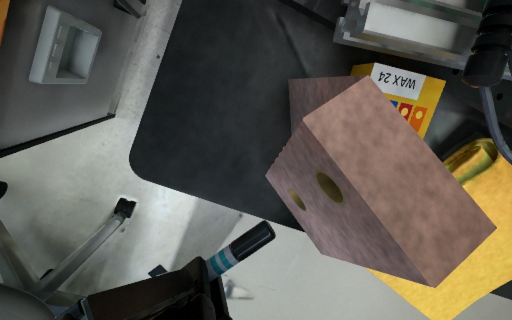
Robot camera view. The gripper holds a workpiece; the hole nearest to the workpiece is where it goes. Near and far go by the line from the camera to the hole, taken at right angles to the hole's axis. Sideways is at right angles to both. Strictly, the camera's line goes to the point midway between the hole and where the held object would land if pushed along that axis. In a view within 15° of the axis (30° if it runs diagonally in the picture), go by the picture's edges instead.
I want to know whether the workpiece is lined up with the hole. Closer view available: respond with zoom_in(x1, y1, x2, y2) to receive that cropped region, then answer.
zoom_in(190, 160, 320, 290)
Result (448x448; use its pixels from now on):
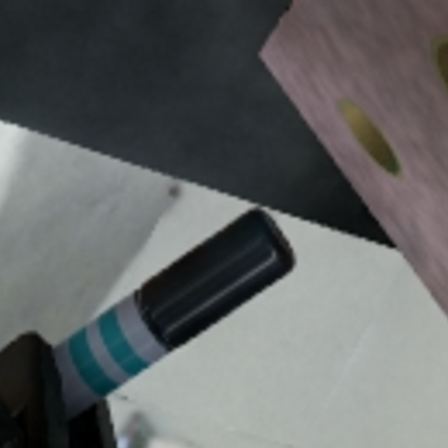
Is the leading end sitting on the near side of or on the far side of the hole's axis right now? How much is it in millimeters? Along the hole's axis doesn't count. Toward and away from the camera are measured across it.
Can't tell exactly from this view: probably between 2.0 mm to the near side and 9.0 mm to the far side. I'd look again from closer, or from another side.
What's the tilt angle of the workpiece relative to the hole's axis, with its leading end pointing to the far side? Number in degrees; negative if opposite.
-15.7
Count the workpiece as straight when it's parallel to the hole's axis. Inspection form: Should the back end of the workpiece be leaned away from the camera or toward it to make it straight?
The back end should be leaned 15.7° toward the camera.
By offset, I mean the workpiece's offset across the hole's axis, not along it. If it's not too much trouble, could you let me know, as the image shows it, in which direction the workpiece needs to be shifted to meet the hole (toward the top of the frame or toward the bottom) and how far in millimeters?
Toward the top of the frame, 3.6 mm
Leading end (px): x=279, y=234
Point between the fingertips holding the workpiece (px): x=25, y=396
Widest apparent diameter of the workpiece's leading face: 74 px
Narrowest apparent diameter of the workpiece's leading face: 11 px
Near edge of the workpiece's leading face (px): x=274, y=237
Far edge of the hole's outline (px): x=362, y=145
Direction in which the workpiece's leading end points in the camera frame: [0.82, -0.58, -0.06]
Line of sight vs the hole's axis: 75.3 degrees
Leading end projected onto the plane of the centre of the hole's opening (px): x=379, y=158
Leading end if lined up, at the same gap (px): x=268, y=214
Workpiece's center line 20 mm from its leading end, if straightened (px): x=182, y=306
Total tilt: 15.8 degrees
